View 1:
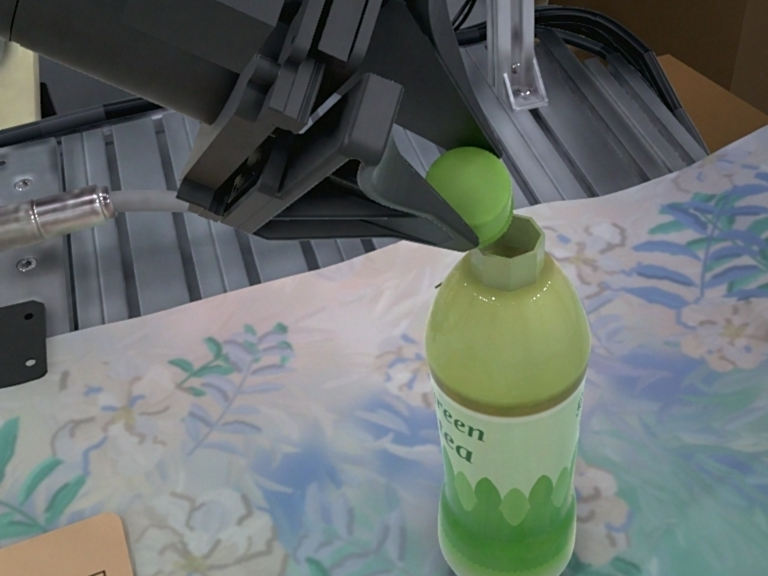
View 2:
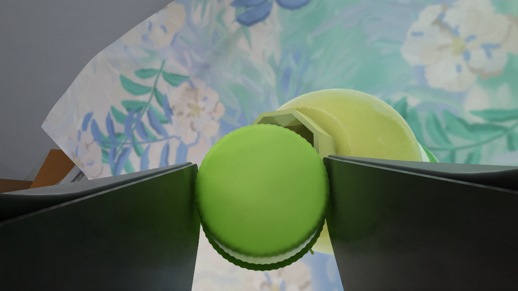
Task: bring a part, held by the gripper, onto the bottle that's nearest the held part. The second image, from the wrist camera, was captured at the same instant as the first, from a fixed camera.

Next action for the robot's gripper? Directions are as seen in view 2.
Tilt the part's tail end 15° down in the image and 24° away from the camera, pivoting on its leading end. Move the part 15 mm up in the image and 4 mm away from the camera. Then slide it straight on.
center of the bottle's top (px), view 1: (507, 236)
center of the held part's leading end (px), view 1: (467, 206)
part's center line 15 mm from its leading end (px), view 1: (466, 190)
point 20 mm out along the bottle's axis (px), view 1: (508, 193)
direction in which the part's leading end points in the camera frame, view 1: [0.08, 0.29, 0.95]
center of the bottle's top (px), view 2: (277, 152)
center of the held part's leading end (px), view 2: (262, 204)
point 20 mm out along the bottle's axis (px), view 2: (243, 141)
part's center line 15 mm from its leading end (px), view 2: (262, 191)
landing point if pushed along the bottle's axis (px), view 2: (279, 205)
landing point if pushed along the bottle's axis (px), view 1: (467, 228)
